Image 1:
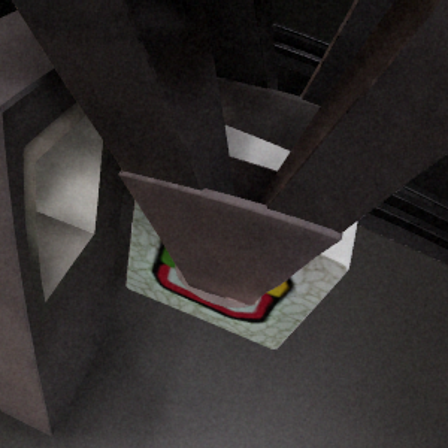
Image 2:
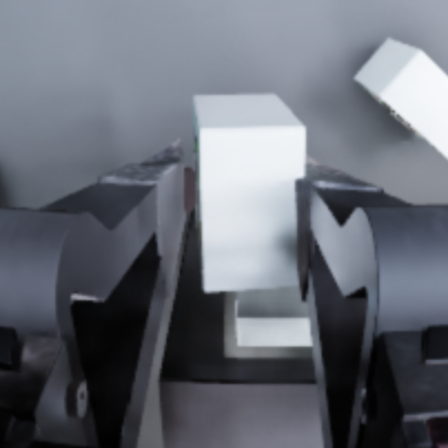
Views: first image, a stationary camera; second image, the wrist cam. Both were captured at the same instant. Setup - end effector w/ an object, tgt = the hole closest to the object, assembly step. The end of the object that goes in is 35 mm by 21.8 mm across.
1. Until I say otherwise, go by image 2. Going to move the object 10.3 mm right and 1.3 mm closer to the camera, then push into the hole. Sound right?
Not yet. Twist the object 7 deg clockwise, as seen from its tail end. Then make that move, and guide it straight in.
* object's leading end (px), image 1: (150, 204)
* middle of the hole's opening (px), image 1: (71, 206)
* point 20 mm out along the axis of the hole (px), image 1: (168, 245)
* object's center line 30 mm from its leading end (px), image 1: (290, 262)
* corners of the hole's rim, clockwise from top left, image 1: (32, 164), (107, 97), (95, 232), (43, 305)
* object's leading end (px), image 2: (242, 256)
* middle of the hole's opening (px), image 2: (283, 304)
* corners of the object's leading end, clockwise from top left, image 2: (196, 228), (273, 225), (300, 289), (203, 295)
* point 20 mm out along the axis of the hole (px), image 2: (287, 231)
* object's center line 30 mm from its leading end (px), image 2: (242, 135)
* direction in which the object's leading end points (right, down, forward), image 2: [-0.01, 0.97, 0.25]
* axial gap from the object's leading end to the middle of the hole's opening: 12.3 mm
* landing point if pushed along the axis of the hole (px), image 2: (241, 299)
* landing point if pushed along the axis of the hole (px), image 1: (96, 183)
